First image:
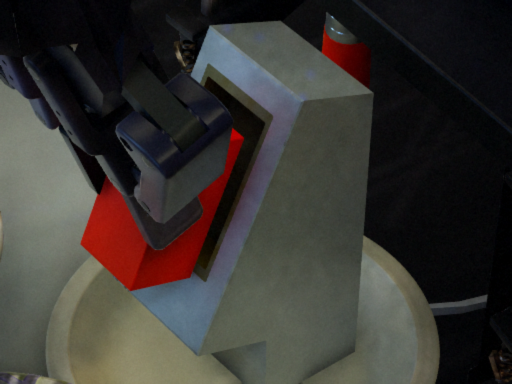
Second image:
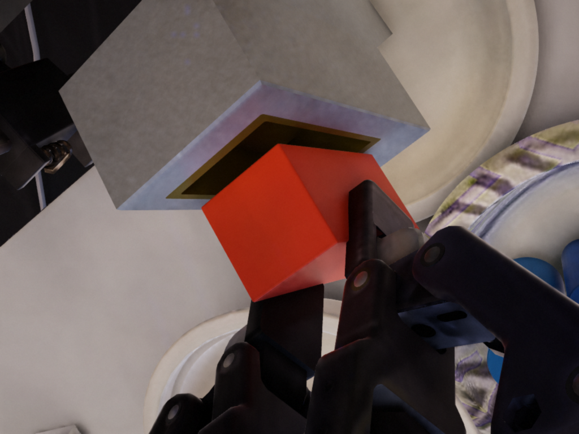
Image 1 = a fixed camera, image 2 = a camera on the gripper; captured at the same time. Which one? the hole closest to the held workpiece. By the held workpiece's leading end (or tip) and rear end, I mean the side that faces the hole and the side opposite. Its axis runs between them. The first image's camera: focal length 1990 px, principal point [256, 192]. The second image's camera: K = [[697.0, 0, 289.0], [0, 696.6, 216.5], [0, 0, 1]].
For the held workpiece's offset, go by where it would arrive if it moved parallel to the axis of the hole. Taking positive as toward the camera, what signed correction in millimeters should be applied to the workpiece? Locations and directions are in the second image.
+7.4 mm
